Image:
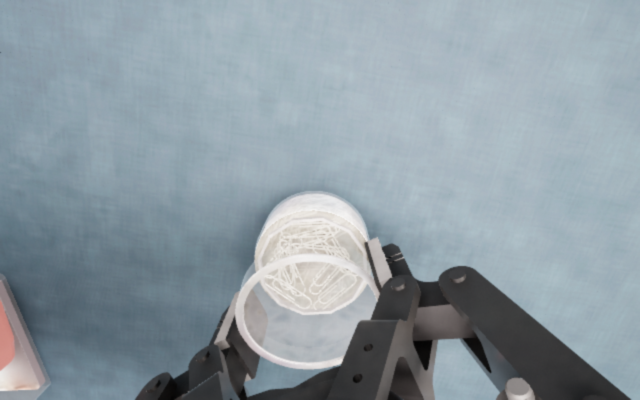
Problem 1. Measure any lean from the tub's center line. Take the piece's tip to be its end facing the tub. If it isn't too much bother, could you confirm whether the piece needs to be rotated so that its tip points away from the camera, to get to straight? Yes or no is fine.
Yes
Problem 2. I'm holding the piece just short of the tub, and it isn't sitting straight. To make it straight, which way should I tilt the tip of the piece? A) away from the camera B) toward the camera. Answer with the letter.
A
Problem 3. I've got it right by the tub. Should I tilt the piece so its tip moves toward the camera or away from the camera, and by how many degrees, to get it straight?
Tip away from the camera, 5.9°
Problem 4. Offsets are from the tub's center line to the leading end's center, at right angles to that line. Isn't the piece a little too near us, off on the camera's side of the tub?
No
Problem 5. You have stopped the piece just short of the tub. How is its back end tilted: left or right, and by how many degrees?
Right, 4.2°
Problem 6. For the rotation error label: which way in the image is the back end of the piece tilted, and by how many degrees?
Right, 4.2°
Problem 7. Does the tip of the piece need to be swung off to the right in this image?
Yes.
